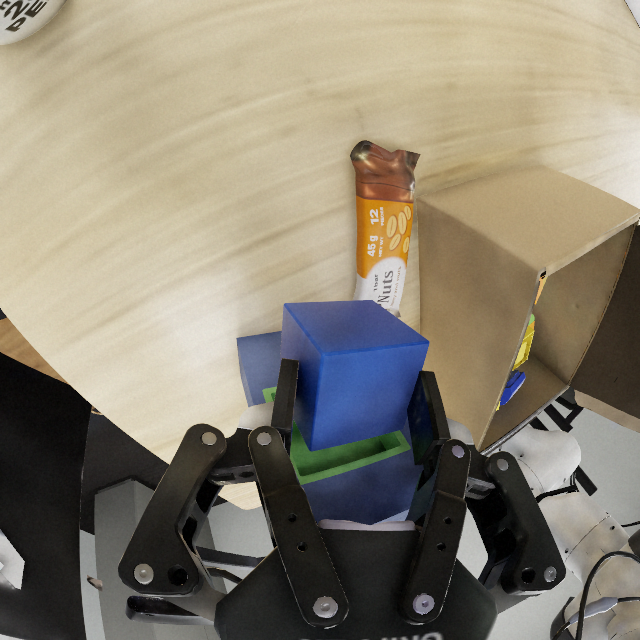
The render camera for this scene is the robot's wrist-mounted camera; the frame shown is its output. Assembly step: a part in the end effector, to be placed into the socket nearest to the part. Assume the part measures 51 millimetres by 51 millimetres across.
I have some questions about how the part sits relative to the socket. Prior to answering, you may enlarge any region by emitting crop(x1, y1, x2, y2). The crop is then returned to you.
crop(220, 240, 470, 490)
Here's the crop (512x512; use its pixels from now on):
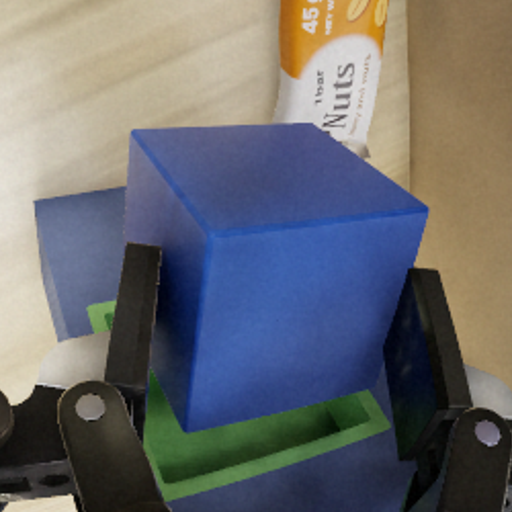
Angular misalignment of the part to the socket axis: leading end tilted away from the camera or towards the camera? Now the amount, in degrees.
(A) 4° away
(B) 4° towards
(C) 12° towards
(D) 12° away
C
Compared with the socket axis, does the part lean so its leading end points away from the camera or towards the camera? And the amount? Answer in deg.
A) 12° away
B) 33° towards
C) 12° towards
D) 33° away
C
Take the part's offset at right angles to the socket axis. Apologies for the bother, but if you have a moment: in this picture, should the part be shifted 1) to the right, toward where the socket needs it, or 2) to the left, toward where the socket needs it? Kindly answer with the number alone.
2
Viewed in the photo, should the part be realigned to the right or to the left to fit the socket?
Left
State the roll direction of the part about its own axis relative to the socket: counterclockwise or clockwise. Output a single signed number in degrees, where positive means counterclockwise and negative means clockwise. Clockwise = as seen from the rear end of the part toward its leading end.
0
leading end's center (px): [241, 346]
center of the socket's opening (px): [232, 367]
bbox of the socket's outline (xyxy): [103, 275, 371, 485]
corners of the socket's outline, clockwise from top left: [103, 313], [282, 275], [371, 420], [164, 485]
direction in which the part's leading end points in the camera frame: [-0.11, 0.91, 0.39]
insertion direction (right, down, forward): [-0.08, 0.81, 0.58]
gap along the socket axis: 9.9 mm
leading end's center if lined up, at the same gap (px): [236, 345]
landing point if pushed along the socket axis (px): [237, 369]
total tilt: 12°
